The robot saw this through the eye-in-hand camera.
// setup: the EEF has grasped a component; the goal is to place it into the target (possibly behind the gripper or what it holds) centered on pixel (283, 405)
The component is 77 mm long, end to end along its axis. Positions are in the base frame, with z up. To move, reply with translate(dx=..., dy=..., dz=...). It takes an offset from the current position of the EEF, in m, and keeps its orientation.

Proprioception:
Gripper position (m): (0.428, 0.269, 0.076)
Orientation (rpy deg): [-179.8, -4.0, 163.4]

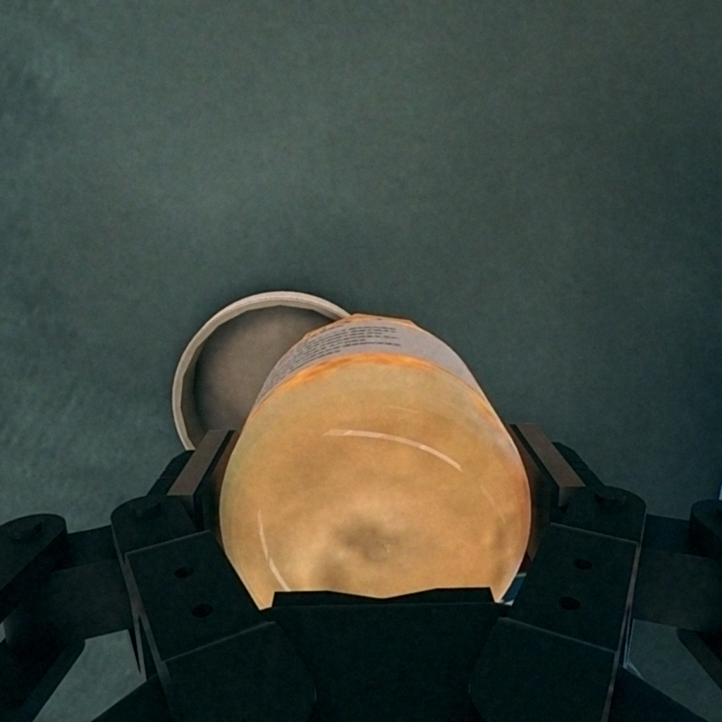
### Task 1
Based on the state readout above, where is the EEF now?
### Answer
(0.428, 0.269, 0.076)
